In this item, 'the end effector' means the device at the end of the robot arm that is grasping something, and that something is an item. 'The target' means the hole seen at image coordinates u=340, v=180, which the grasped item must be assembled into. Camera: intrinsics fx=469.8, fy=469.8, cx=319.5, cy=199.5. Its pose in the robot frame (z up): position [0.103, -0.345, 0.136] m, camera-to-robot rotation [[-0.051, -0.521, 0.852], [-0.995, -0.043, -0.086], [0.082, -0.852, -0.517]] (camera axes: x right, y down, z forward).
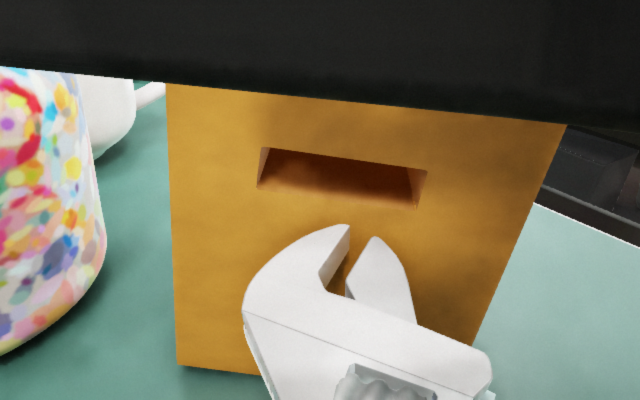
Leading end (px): (338, 235)
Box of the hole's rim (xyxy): [256, 145, 428, 212]
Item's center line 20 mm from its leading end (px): (336, 300)
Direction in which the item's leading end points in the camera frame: [0.05, -0.69, 0.72]
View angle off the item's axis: 48.2 degrees
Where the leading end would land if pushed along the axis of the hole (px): (338, 230)
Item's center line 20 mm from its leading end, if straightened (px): (336, 287)
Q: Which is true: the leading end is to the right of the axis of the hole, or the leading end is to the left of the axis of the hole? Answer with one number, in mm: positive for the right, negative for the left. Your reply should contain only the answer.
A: 0.0
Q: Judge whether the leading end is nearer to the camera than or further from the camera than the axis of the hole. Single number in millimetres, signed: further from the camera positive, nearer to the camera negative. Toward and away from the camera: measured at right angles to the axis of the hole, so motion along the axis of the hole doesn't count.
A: 15.3
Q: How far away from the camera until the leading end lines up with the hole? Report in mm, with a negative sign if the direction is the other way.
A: -15.3
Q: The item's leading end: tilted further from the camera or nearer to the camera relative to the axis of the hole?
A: Nearer
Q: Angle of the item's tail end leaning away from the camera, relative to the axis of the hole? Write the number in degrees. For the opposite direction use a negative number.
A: 12.9
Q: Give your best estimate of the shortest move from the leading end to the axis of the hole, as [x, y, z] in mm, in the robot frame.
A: [0.1, 1.1, 15.3]
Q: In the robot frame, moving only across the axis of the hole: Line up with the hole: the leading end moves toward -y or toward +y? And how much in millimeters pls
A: 1.1 mm +y
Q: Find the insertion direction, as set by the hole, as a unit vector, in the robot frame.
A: [0.99, -0.11, 0.00]
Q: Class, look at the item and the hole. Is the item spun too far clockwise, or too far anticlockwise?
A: anticlockwise
